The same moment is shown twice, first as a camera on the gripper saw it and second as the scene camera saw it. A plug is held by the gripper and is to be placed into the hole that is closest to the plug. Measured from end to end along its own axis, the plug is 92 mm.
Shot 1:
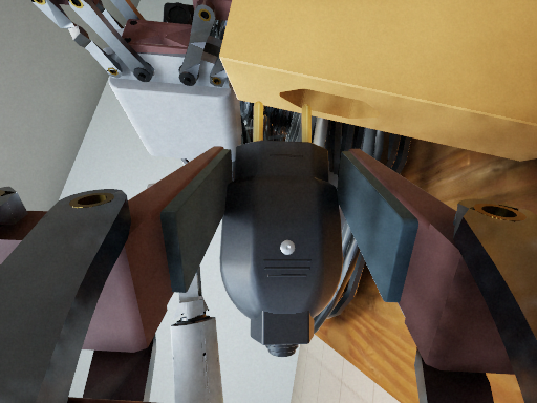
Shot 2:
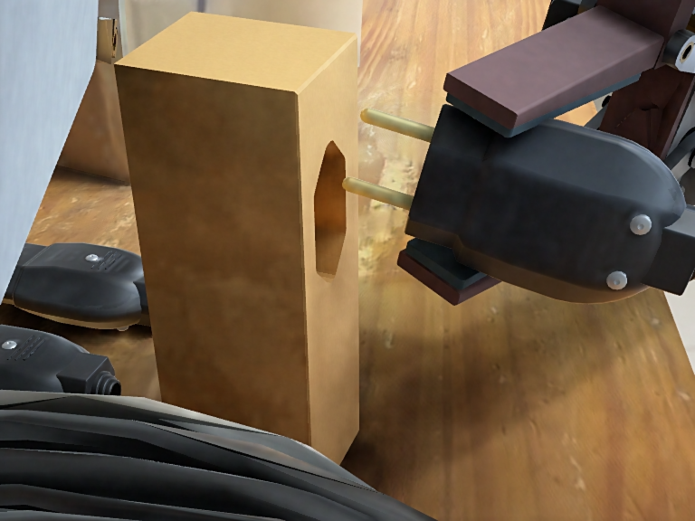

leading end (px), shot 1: [282, 103]
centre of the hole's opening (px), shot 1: [329, 105]
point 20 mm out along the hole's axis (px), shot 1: [317, 153]
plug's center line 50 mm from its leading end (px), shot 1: [282, 231]
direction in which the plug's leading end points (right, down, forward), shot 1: [0.01, -0.99, 0.13]
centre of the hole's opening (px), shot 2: [330, 214]
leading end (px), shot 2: [351, 148]
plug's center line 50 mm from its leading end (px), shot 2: [546, 208]
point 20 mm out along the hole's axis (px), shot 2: [404, 228]
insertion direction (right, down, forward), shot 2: [-0.93, -0.19, 0.31]
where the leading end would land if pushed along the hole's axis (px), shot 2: [334, 145]
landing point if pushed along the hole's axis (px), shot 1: [285, 92]
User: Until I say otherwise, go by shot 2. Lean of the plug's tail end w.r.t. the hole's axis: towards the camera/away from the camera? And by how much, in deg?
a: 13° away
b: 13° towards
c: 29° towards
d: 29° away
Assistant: a
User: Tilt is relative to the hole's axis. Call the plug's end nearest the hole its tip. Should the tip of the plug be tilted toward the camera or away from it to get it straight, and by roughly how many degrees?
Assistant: Away from the camera, 13°
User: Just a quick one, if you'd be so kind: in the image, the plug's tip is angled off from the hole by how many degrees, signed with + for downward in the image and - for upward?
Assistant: -7°
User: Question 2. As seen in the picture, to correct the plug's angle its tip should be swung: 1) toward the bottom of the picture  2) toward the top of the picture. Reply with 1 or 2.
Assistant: 1
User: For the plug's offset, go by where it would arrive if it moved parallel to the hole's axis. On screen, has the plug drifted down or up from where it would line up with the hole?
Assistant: Up
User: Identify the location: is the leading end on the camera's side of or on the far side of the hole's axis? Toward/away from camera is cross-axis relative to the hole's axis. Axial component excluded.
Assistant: camera's side
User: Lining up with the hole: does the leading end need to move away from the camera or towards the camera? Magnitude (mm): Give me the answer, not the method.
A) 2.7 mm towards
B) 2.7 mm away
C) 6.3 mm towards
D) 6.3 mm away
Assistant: D
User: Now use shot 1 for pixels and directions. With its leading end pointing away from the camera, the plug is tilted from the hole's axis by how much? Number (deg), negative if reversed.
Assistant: 8
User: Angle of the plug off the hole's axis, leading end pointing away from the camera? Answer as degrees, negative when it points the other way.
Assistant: 8
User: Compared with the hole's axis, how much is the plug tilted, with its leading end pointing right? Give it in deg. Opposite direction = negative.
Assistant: -13
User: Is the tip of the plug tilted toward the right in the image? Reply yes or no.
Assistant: no
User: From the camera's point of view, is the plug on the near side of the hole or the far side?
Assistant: The near side.
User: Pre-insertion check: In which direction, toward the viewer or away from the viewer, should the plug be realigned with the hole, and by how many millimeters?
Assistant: Away from the viewer, 3.6 mm
